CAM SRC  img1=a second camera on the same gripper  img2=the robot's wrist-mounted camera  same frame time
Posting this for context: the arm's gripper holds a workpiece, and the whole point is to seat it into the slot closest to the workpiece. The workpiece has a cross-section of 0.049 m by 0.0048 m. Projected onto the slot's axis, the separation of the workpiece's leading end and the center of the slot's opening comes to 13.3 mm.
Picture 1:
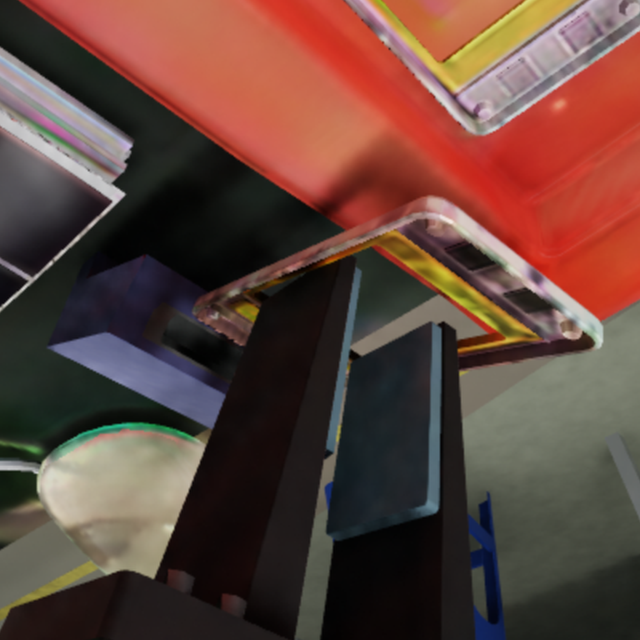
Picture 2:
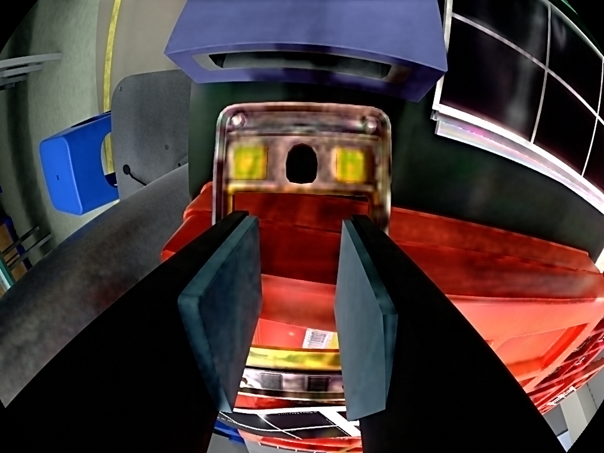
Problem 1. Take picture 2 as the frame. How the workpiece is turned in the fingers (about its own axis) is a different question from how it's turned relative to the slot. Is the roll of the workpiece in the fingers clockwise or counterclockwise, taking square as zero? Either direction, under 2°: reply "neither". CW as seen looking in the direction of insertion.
neither
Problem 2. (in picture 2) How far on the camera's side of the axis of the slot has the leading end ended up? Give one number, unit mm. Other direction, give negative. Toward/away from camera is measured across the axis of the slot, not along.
-3
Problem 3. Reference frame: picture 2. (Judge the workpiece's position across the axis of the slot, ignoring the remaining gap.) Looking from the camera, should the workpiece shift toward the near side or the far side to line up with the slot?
Near side
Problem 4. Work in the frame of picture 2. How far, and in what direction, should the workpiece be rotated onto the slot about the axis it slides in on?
3 degrees counterclockwise
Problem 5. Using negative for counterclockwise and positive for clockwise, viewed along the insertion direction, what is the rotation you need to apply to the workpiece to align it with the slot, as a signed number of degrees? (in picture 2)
-3°
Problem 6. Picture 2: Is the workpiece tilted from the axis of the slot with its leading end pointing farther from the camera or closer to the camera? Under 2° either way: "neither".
neither
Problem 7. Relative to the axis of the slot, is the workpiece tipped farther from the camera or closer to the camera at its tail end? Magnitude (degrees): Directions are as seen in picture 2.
1° closer
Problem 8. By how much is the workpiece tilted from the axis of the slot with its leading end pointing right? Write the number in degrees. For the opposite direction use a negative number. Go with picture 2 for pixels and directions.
-6
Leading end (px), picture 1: (258, 346)
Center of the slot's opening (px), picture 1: (238, 366)
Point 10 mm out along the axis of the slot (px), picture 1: (257, 364)
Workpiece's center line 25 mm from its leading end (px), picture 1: (307, 333)
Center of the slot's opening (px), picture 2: (296, 60)
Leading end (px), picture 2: (303, 104)
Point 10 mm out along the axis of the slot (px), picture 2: (291, 88)
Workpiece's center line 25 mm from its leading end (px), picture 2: (300, 191)
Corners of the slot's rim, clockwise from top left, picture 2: (207, 54), (392, 65), (384, 79), (218, 68)
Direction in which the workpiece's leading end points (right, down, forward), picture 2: [0.03, -0.99, -0.10]
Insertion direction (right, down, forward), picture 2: [0.14, -0.99, -0.10]
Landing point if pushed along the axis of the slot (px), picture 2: (309, 66)
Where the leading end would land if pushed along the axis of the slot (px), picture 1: (232, 350)
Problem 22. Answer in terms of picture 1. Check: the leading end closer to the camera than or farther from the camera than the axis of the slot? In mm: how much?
2 mm closer
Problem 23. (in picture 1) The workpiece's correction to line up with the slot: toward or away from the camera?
Away
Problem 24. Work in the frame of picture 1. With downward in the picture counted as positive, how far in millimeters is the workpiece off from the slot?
-5 mm
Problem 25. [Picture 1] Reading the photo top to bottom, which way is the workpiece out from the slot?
Toward the top
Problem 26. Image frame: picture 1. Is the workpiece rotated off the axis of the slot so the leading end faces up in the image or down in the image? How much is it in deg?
3° down
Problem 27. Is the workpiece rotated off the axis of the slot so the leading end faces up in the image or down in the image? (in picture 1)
Down
